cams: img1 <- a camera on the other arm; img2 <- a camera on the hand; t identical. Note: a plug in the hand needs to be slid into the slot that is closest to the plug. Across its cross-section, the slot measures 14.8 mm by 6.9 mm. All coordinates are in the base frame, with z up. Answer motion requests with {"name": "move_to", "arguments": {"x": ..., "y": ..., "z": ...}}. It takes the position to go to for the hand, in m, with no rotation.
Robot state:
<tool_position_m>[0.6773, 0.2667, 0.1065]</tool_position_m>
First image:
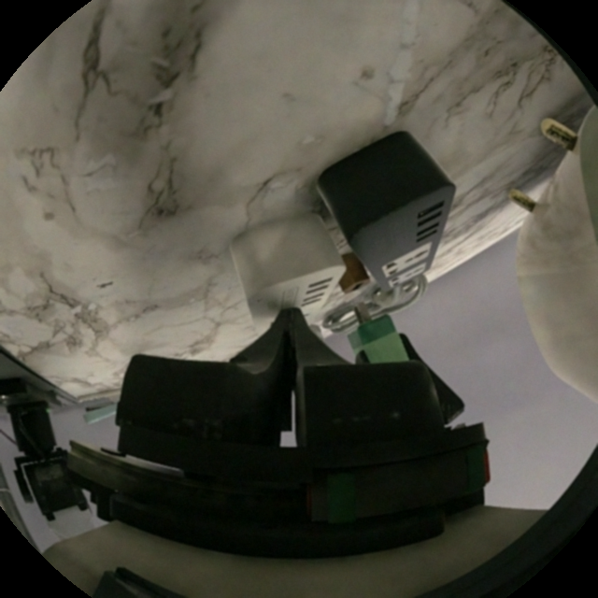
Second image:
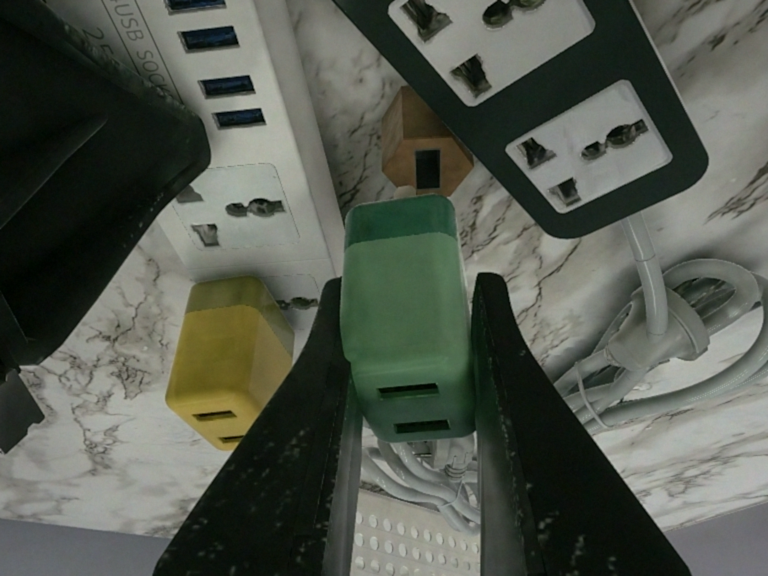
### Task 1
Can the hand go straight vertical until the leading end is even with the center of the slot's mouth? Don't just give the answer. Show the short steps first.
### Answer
Now at [0.6773, 0.2667, 0.1065]
Move by [0.0000, 0.0000, -0.0130]
x: 0.6773 + 0.0000 = 0.6773
y: 0.2667 + 0.0000 = 0.2667
z: 0.1065 - 0.0130 = 0.0935
Final answer: {"name": "move_to", "arguments": {"x": 0.6773, "y": 0.2667, "z": 0.0935}}
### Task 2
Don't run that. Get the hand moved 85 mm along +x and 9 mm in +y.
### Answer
{"name": "move_to", "arguments": {"x": 0.7623, "y": 0.2757, "z": 0.1065}}
